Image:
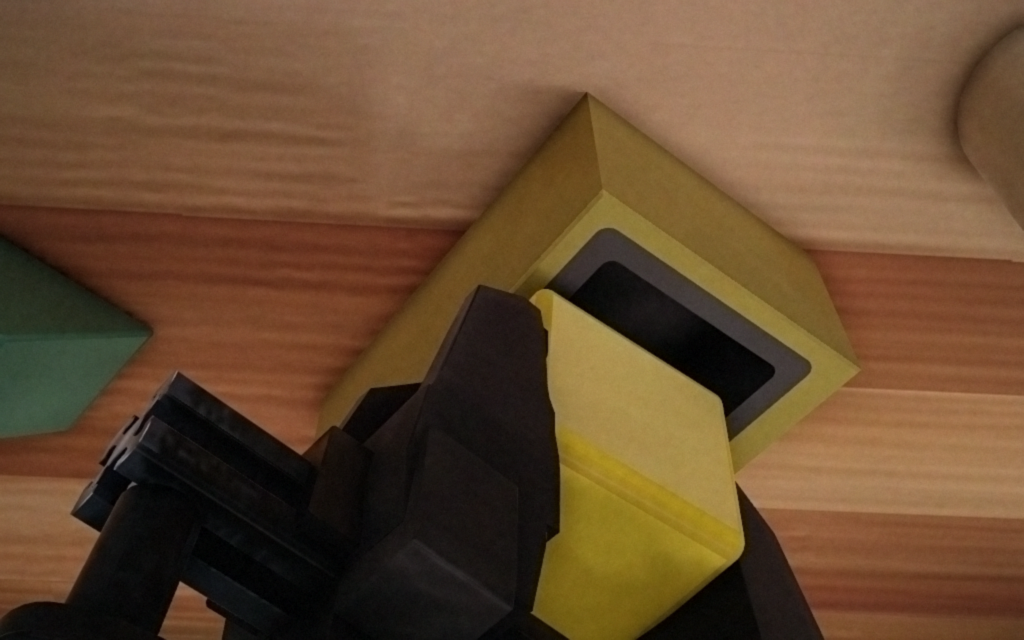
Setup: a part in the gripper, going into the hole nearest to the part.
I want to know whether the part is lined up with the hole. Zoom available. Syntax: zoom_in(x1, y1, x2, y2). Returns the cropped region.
zoom_in(300, 10, 930, 640)
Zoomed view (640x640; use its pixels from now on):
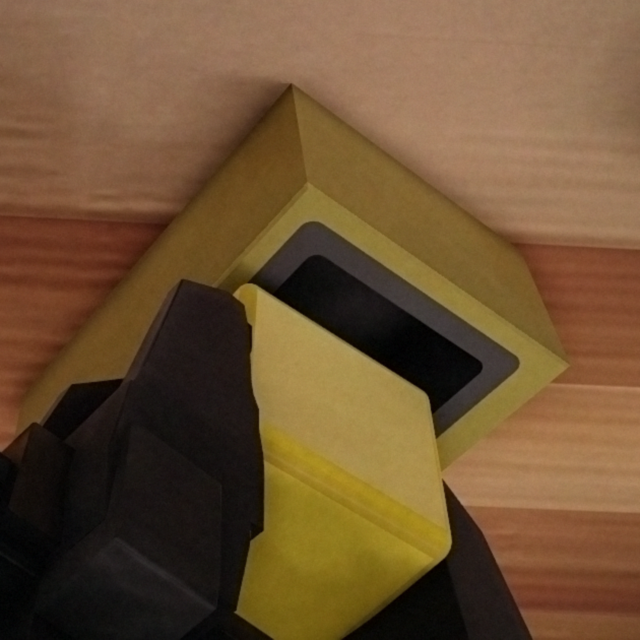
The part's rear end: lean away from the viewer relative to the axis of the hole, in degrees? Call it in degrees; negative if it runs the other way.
-3
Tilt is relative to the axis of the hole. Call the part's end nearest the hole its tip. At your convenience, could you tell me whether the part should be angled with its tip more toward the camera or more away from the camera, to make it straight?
Toward
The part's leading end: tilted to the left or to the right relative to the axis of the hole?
right
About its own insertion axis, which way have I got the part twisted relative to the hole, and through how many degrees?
Counterclockwise, through 3 degrees.
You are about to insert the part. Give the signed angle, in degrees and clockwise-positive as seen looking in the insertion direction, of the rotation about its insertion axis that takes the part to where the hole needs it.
+3°
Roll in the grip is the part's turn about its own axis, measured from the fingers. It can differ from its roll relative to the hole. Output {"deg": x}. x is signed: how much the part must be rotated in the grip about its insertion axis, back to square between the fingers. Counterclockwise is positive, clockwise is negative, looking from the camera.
{"deg": -8}
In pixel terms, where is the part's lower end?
[276, 402]
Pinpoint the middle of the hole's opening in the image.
[329, 381]
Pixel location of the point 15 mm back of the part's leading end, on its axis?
[273, 478]
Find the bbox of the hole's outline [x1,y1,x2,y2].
[174, 250, 487, 492]
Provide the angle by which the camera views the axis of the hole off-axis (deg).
40
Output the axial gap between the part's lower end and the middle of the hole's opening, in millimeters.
4.2
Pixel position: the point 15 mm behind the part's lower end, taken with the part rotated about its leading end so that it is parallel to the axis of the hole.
[283, 482]
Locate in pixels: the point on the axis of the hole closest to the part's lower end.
[332, 401]
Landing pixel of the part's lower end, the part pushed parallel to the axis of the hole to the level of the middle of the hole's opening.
[274, 382]
